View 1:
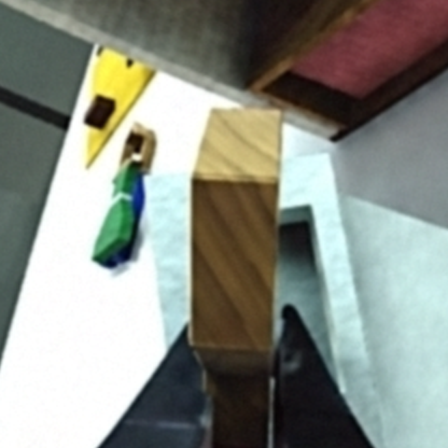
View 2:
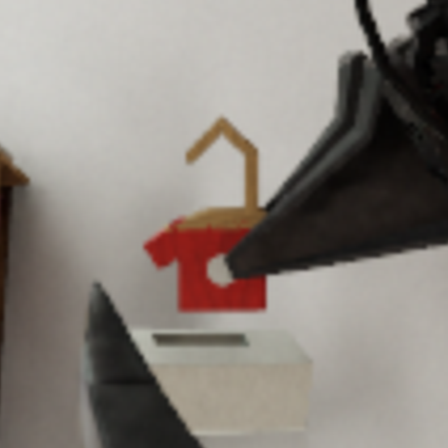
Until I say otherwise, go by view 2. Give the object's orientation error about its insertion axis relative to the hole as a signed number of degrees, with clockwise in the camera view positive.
12°
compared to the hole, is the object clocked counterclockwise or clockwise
clockwise
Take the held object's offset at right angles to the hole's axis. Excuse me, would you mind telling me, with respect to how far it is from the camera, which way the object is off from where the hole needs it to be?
Too near the camera
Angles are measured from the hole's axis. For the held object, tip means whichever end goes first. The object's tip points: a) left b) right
b
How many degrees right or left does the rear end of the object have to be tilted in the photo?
5° right.
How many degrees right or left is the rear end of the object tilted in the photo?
5° left.
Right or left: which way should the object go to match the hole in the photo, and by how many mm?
Left, 6 mm
